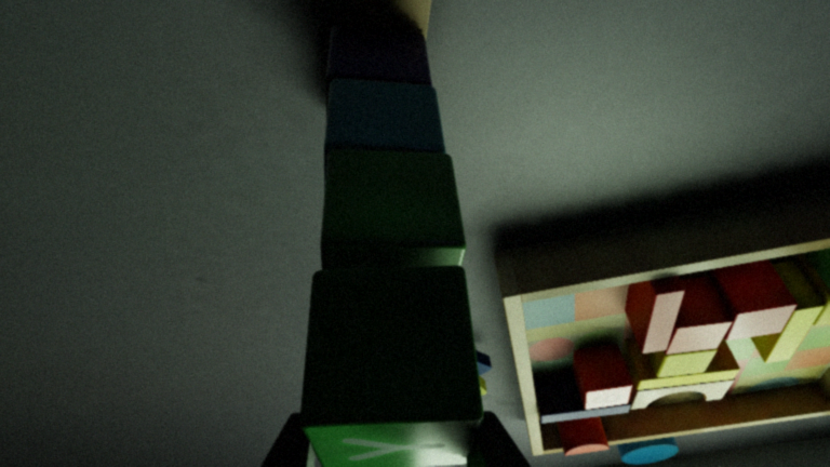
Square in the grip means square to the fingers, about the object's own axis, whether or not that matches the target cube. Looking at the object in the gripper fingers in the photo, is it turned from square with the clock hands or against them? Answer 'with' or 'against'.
against

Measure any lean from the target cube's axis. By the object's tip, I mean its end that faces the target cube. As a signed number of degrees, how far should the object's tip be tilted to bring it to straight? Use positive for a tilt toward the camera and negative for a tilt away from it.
-4°

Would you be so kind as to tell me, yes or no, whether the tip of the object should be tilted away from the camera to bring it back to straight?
Yes

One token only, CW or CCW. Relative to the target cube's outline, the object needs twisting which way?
CW
